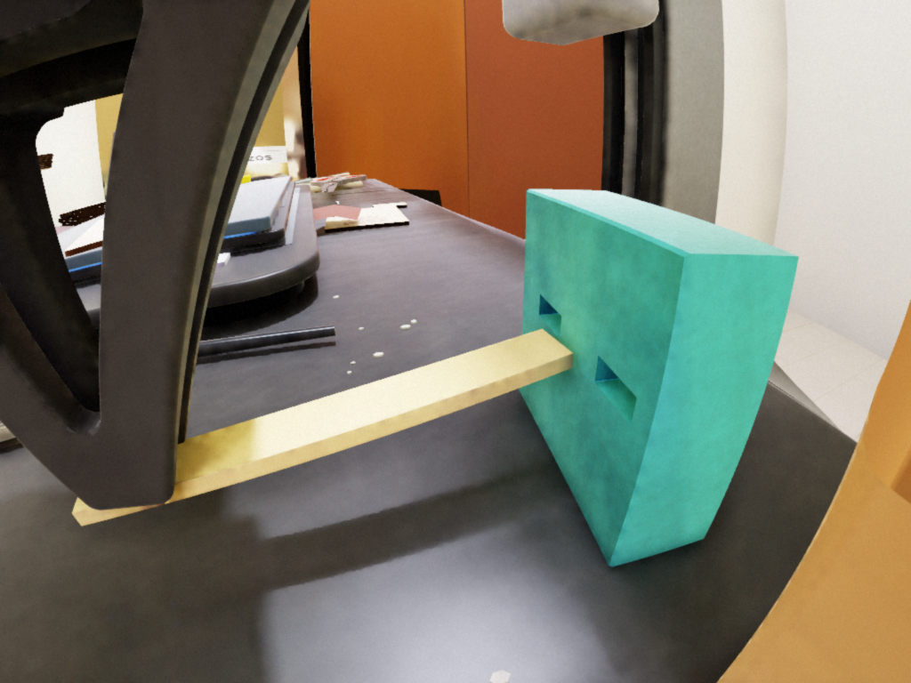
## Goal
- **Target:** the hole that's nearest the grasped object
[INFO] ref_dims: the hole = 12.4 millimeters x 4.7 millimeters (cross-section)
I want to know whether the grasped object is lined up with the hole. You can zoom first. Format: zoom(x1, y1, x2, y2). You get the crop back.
zoom(330, 220, 620, 510)
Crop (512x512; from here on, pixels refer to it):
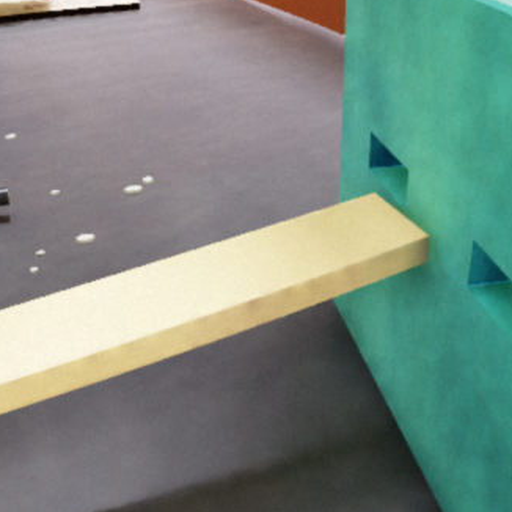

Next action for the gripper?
Tilt the grasped object's tail end 11 degrees up in the image and 12 degrees away from the camera, pivoting on its leading end. Roll it 2 degrees counterclockwise, as seen from its tail end. Move the grasped object 0.60 cm up in the image and 0.61 cm away from the camera. Then guide it straight in.
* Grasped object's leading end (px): [403, 224]
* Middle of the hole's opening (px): [387, 169]
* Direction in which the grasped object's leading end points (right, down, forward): [0.91, -0.27, 0.32]
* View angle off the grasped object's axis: 59 degrees

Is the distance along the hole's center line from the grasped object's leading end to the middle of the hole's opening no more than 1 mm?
Yes
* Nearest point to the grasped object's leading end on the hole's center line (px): [379, 170]
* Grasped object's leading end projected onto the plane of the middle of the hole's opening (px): [411, 223]
